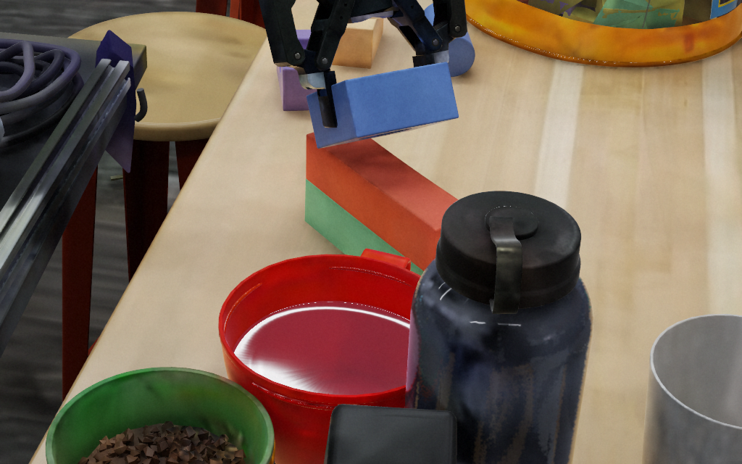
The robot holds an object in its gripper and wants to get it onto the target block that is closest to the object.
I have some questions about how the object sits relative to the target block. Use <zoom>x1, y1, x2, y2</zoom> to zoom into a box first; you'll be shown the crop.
<zoom>180, 10, 540, 370</zoom>
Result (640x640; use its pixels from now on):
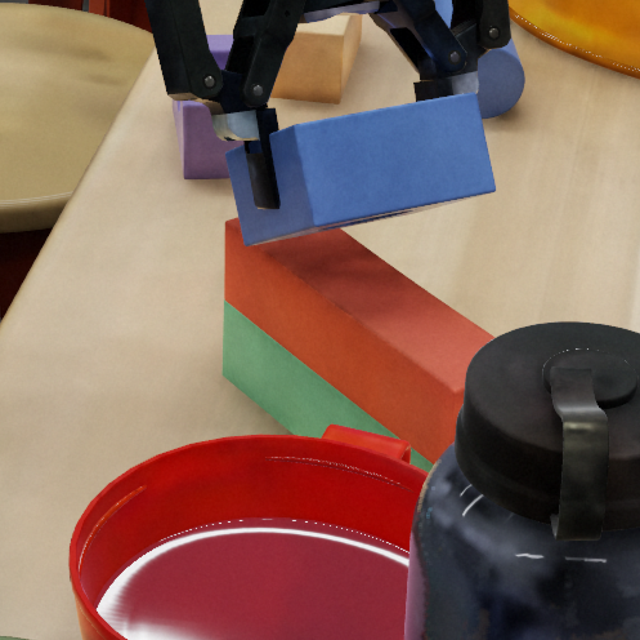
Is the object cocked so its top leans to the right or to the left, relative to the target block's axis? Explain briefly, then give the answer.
Lower end at [368, 220]
30 mm back along its center line: [352, 142]
If it were straight, that would be at [371, 150]
The difference has a component of 20.4 px to the left
At about 2.65 px/mm, that's 20.4 / 2.65 = 7.7 mm
Its top leans asin(7.7 / 30) = 15° that way, so its lower end points to the right
Final answer: Left
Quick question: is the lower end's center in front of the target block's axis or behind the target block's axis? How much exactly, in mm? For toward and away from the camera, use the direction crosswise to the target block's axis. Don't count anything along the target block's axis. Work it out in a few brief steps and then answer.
Lower end at [368, 220], target block at [372, 288]
Gap along the axis ≈ 27.7 mm
Pushed straight on, it lands at [364, 282]
Its miss has a component of 6.0 px away from the viewer
Scale that way ≈ 1.33 px/mm
Offset = 6.0 / 1.33 = 4.5 mm
Final answer: Behind, 4.5 mm
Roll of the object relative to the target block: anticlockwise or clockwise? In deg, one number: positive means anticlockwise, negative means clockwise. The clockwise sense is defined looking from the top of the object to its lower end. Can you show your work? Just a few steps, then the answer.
Across its lower end, its midline runs from [278, 237] to [455, 202]
Matched to the target block, that would run from [286, 235] to [446, 204]
So it's rolled about 11° clockwise
Final answer: -11
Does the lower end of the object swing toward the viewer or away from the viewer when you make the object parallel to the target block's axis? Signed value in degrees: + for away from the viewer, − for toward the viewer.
31
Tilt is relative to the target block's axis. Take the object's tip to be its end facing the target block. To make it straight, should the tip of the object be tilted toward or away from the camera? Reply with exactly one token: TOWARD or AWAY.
AWAY
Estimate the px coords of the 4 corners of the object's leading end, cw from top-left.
[242, 247], [315, 227], [499, 191], [415, 213]
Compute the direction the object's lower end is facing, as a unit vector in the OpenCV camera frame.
[0.20, 0.98, 0.04]
